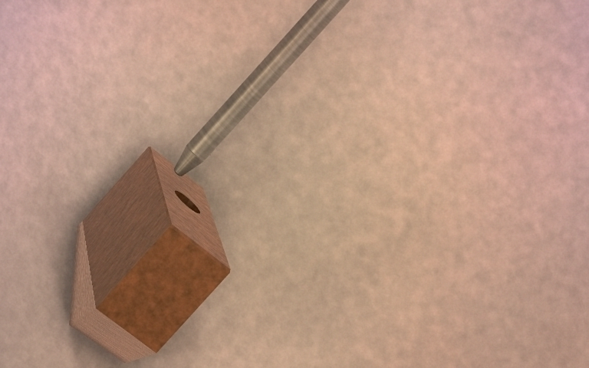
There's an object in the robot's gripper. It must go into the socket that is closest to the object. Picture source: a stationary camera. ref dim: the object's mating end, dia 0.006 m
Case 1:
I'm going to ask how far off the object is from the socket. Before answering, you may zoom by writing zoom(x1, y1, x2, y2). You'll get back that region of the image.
zoom(100, 70, 270, 240)
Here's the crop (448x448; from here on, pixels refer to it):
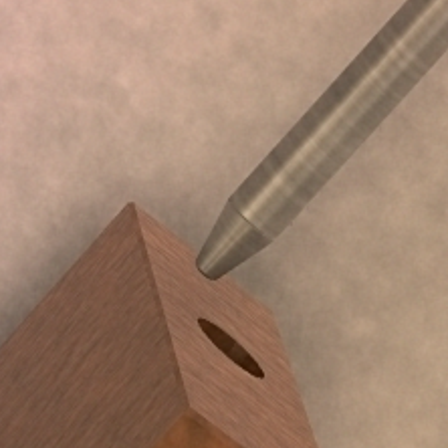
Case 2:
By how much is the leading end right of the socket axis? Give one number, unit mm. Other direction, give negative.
-6.7
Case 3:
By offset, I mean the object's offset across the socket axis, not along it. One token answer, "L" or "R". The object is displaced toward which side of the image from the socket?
L
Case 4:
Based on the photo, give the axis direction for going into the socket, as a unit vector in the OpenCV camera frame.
[-0.66, 0.73, 0.15]
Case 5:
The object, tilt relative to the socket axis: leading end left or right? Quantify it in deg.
0°
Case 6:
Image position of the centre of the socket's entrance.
(231, 348)
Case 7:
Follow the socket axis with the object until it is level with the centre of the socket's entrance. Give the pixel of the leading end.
(175, 303)
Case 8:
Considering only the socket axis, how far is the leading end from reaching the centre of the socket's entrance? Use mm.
4.0 mm
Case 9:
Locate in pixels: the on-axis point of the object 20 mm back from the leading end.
(343, 118)
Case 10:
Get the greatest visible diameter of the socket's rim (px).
89
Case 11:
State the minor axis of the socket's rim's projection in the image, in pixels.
18
